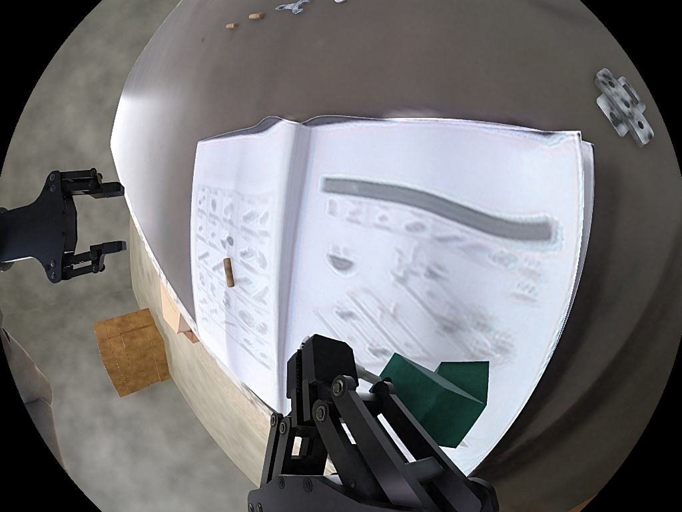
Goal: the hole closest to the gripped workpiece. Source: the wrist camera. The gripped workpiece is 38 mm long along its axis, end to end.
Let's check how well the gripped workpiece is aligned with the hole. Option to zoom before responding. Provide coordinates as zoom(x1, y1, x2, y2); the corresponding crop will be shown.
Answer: zoom(320, 330, 420, 430)
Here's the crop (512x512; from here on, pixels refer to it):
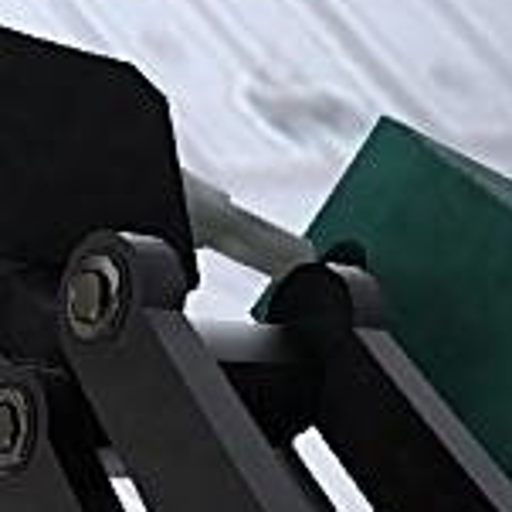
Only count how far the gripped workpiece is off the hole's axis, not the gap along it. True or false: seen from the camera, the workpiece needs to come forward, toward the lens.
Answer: False
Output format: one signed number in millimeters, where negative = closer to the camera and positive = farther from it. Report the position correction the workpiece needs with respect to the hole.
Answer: 2.5
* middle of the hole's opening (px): (337, 277)
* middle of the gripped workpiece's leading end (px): (297, 262)
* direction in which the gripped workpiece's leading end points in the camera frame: [0.81, 0.57, 0.18]
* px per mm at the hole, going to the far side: 6.4
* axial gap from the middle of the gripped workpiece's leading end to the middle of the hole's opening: 6.4 mm
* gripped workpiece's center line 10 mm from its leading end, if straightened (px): (207, 221)
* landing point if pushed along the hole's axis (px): (350, 285)
